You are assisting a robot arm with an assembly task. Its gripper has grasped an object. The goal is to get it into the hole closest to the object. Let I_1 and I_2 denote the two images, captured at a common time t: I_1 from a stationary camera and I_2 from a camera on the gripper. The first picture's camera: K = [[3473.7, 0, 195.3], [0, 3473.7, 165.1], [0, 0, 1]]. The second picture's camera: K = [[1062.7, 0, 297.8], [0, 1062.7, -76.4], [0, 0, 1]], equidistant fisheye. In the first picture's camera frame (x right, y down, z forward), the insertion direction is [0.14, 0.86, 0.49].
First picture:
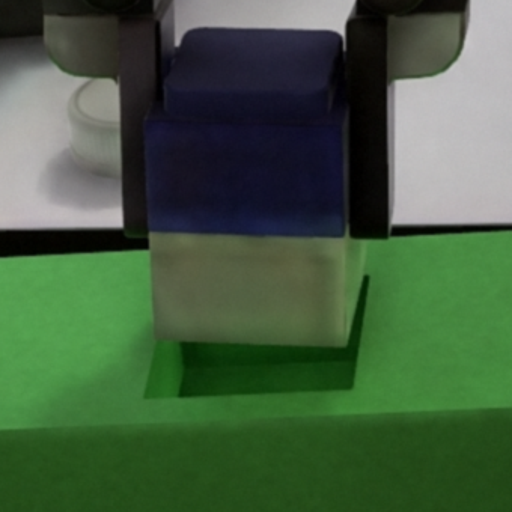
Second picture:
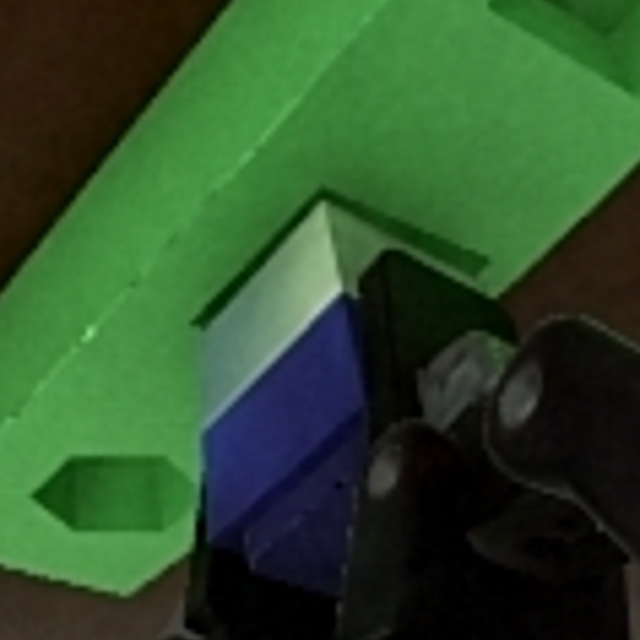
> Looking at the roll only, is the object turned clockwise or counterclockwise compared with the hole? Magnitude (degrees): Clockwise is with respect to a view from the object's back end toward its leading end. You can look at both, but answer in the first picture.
Clockwise, 1.0°
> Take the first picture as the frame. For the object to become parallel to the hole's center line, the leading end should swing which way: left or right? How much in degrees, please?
Right, 6.1°
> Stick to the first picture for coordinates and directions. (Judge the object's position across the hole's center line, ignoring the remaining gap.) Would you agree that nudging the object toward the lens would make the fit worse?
No
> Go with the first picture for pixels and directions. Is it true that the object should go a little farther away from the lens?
No
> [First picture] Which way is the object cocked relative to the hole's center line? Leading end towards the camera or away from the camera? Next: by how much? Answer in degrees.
Towards, 5.3°
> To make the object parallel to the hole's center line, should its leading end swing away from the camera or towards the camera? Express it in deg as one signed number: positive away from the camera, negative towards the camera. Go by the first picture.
+5.3
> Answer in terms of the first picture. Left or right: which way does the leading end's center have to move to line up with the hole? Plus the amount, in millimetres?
Left, 2 mm
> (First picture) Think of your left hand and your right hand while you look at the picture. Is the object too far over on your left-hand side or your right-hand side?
It's too far over on the right-hand side.
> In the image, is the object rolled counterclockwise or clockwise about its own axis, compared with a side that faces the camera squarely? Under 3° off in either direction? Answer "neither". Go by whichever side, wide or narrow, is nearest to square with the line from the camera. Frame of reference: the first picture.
Clockwise
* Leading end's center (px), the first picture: (262, 301)
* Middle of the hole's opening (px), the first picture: (258, 335)
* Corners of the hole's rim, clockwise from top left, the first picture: (170, 284), (370, 274), (352, 389), (142, 399)
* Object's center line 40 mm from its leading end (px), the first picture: (255, 79)
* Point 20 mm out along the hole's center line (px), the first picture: (242, 233)
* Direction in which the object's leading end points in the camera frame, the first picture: [0.04, 0.91, 0.41]
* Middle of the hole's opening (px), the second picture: (342, 294)
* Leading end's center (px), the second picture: (342, 312)
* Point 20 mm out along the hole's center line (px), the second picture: (365, 396)
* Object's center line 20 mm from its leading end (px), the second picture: (362, 407)
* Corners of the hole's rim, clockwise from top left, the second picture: (321, 185), (494, 259), (359, 381), (188, 324)
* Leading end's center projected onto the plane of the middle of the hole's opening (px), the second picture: (336, 286)
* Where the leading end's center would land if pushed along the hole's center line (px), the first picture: (266, 328)
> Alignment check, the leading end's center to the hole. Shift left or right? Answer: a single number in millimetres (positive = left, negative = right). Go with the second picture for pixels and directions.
-1
